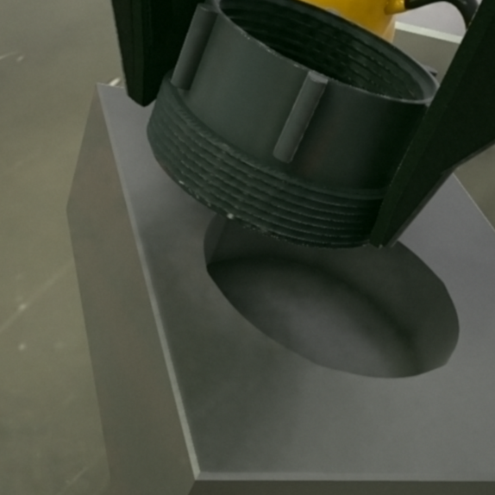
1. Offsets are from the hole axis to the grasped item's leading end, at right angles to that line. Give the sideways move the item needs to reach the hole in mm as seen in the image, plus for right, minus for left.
+22.9 mm
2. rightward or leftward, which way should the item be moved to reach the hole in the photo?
rightward
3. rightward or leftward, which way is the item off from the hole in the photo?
leftward
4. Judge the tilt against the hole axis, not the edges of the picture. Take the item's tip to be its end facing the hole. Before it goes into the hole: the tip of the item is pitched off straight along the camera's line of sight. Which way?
Toward the lens
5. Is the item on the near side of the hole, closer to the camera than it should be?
No
